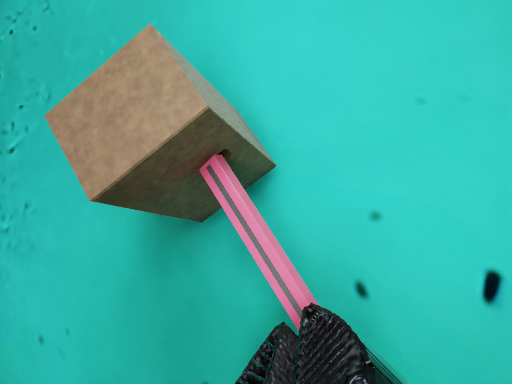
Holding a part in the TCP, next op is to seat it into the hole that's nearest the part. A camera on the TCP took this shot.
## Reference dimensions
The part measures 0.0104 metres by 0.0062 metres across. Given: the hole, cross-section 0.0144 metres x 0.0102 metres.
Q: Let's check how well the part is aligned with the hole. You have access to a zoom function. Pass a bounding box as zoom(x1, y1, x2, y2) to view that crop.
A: zoom(180, 140, 280, 240)
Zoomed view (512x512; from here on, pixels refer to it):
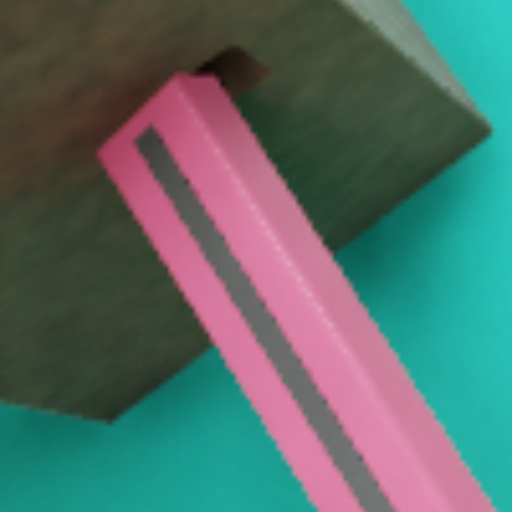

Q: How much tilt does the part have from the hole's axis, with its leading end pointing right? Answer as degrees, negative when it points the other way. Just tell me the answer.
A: +1.1

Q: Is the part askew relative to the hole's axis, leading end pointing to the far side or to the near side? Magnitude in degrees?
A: 0.9° to the near side

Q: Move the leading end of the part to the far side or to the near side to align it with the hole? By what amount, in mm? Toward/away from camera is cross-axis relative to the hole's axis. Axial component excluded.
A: 4.7 mm to the far side

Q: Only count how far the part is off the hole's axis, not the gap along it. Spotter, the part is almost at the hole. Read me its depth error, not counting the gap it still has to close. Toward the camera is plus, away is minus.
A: +4.7 mm

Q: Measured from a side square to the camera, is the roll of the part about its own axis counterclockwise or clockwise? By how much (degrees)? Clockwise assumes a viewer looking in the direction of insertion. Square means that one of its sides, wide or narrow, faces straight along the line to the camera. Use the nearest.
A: 29.9° counterclockwise

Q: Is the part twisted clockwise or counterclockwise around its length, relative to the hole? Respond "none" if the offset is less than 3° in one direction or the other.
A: counterclockwise

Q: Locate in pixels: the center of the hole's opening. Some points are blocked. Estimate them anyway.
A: [186, 108]

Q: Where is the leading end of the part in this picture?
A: [153, 114]

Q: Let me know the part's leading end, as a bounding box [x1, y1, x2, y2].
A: [91, 73, 215, 153]

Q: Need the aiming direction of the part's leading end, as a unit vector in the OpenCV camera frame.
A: [-0.53, -0.80, 0.28]

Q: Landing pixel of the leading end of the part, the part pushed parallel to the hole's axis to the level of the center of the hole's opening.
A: [148, 106]

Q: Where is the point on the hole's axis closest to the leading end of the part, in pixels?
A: [191, 116]

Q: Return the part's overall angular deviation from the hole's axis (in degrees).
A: 1.4
